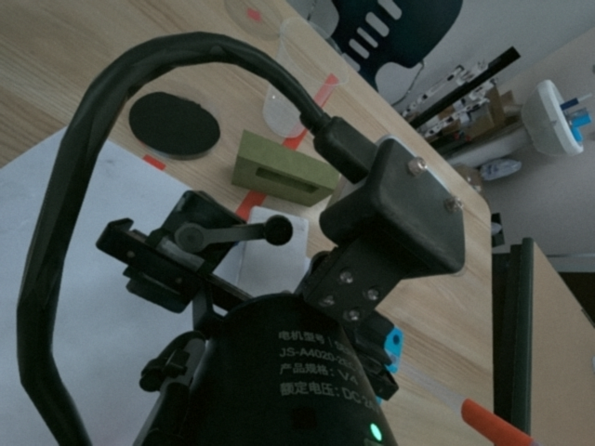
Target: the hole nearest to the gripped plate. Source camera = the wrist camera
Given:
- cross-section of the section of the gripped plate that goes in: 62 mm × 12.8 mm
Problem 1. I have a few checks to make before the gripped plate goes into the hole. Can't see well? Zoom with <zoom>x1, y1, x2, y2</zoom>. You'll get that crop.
<zoom>190, 160, 390, 360</zoom>
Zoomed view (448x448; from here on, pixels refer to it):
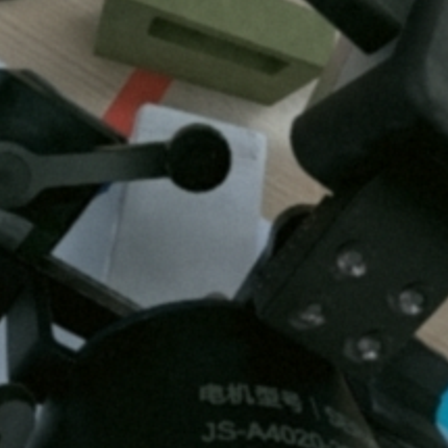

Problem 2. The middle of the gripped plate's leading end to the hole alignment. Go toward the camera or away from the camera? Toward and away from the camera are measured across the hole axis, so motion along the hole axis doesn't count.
Toward

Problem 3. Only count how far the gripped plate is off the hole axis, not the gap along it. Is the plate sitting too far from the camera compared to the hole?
Yes

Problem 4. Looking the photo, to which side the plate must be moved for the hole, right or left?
Right

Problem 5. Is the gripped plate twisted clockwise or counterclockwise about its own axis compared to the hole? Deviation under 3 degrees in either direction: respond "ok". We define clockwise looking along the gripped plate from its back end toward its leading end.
ok

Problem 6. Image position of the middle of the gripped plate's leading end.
(205, 120)

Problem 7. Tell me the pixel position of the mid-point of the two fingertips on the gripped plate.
(194, 210)

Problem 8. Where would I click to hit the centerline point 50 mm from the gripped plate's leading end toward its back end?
(189, 228)

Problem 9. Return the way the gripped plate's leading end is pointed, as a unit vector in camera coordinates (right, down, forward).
[0.11, -0.95, 0.29]

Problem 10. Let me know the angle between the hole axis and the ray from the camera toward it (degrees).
61 degrees

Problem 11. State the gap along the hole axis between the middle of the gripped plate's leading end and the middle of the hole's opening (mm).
32.2 mm

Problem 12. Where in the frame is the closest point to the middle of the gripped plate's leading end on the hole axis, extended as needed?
(210, 113)

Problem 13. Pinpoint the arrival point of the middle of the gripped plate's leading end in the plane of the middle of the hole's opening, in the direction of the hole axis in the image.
(215, 59)
